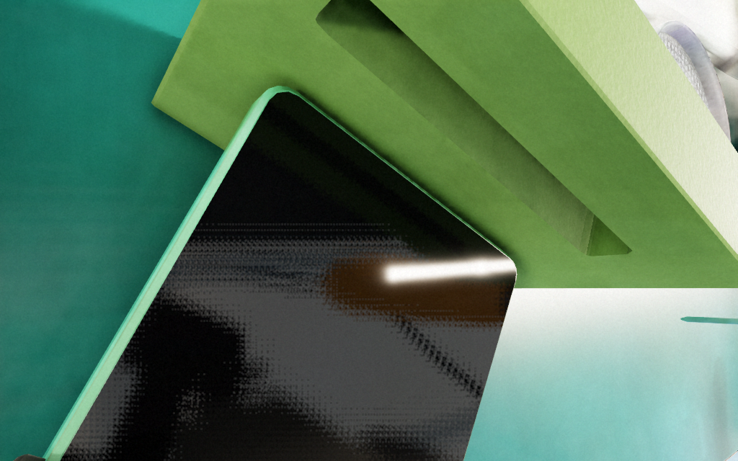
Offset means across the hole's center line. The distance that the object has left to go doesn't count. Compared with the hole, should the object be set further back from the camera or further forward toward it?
Further forward
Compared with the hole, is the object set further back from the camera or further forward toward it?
Further back
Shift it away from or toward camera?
Toward
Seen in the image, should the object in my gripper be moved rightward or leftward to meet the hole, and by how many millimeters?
Rightward, 16 mm
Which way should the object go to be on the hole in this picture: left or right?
right
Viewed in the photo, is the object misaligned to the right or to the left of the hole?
Left
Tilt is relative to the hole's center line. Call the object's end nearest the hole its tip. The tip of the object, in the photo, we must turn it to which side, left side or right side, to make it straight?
left
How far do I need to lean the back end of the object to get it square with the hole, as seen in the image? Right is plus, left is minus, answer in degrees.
2°
